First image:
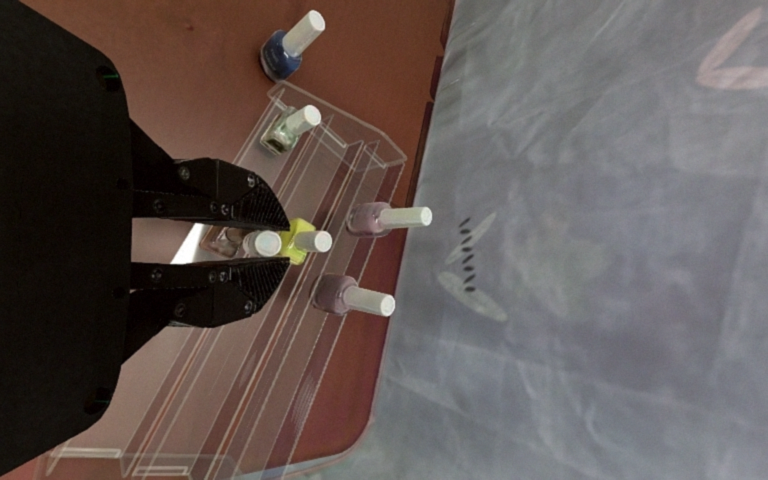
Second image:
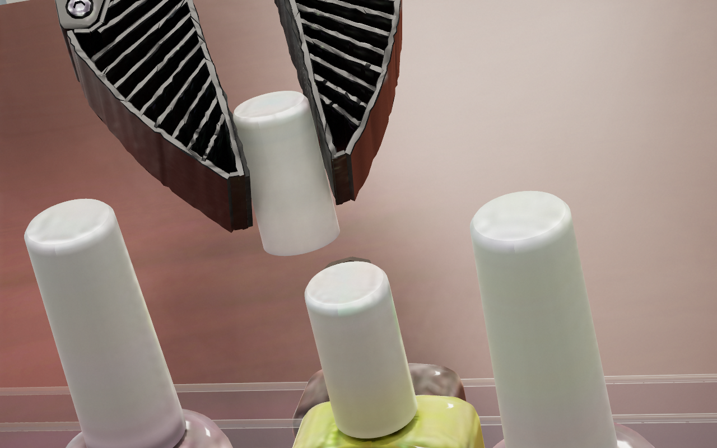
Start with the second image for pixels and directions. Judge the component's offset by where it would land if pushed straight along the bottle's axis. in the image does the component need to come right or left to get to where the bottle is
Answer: right
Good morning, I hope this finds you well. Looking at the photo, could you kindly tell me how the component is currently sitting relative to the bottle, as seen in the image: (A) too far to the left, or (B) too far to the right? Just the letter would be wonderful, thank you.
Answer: A
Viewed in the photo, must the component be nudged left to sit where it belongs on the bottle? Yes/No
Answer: No
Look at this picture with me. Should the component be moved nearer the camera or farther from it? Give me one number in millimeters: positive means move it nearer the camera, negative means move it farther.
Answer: -1.7 mm
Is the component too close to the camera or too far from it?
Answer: Too close
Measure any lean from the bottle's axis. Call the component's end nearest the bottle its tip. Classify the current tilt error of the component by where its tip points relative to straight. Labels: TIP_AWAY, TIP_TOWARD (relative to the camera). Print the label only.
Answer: TIP_TOWARD
